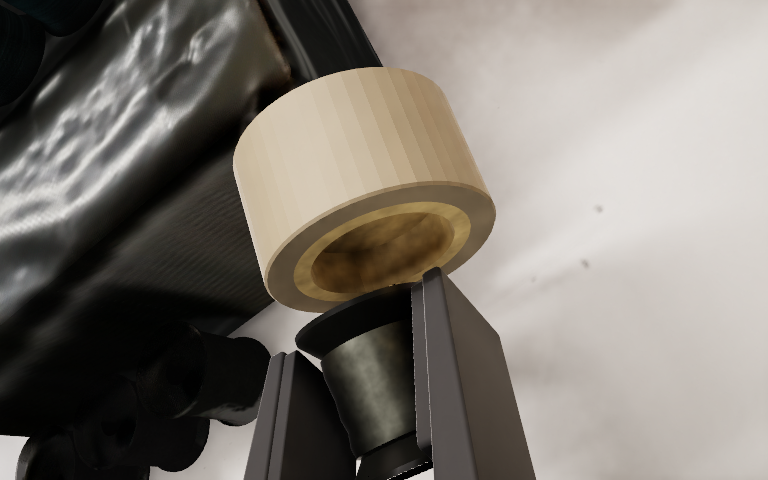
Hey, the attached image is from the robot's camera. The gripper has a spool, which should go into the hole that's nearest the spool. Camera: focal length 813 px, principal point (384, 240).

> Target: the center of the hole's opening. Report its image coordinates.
(383, 255)

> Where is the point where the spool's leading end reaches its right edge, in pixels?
(429, 287)

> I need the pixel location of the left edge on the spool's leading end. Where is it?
(295, 342)

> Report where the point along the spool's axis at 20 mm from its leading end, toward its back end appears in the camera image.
(398, 402)

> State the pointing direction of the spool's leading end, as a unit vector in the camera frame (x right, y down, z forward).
[-0.37, -0.87, 0.31]

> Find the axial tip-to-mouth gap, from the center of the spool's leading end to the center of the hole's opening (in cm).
0.78 cm

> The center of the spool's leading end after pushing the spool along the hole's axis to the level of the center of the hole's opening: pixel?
(352, 283)

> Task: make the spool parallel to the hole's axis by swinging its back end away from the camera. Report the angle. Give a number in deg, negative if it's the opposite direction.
-9

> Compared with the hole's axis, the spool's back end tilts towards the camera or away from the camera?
Away

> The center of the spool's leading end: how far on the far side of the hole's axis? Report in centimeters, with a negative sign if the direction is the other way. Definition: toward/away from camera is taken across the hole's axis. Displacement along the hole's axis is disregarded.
0.83

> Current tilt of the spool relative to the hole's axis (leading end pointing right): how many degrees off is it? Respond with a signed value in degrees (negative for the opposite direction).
-3

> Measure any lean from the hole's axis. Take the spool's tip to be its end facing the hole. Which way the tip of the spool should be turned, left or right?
It should be turned to the right.
